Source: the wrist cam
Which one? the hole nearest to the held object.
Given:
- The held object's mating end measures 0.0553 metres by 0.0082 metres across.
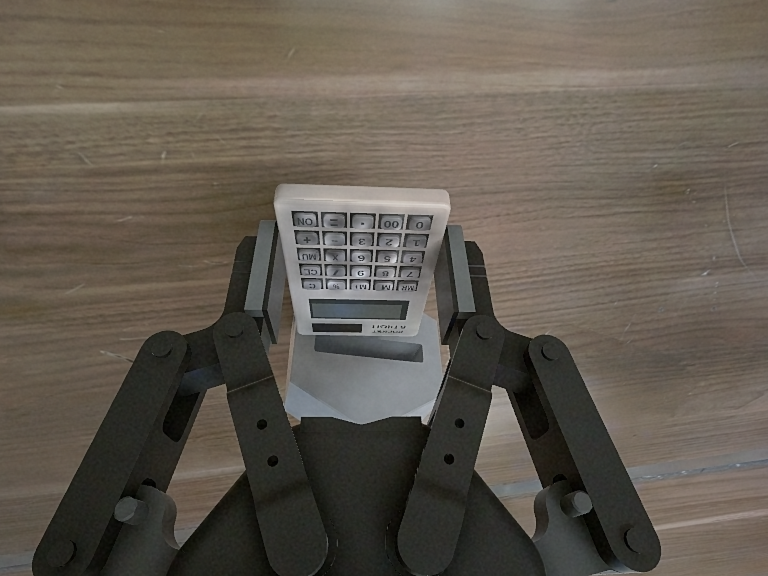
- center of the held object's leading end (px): [358, 328]
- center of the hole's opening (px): [370, 347]
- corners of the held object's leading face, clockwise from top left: [299, 320], [415, 322], [416, 337], [298, 335]
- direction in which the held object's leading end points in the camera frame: [-0.07, 0.56, 0.83]
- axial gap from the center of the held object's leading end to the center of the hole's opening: 27 mm
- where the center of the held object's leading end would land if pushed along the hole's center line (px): [347, 355]
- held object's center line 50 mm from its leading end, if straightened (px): [385, 261]
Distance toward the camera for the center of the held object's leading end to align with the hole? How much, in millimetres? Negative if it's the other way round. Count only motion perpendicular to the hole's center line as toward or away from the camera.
-10
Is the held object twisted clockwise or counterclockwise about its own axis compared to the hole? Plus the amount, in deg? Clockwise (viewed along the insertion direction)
0°
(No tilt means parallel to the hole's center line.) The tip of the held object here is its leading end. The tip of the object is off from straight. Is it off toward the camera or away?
away
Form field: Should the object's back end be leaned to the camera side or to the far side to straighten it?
The back end should be leaned 7° to the far side.
